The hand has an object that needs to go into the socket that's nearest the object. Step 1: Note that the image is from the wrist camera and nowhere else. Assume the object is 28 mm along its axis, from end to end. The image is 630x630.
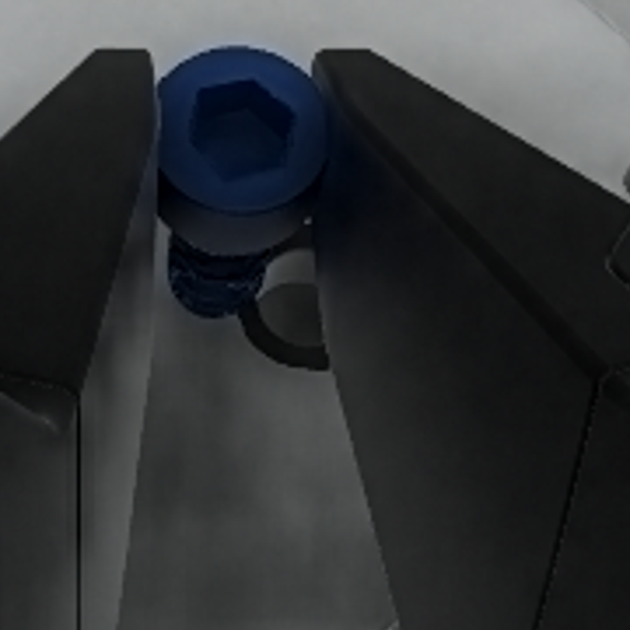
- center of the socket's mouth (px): [308, 296]
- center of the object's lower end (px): [215, 272]
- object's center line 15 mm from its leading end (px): [227, 203]
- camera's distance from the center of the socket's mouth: 12.9 cm
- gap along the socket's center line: 0 mm
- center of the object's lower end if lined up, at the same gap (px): [309, 295]
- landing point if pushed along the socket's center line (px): [214, 274]
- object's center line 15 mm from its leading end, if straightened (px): [225, 211]
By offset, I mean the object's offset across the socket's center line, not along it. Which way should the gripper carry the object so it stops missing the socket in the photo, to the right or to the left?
It should carry it to the right.
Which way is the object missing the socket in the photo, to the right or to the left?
It's missing it to the left.
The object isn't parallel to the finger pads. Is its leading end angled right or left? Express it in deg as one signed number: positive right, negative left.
+1
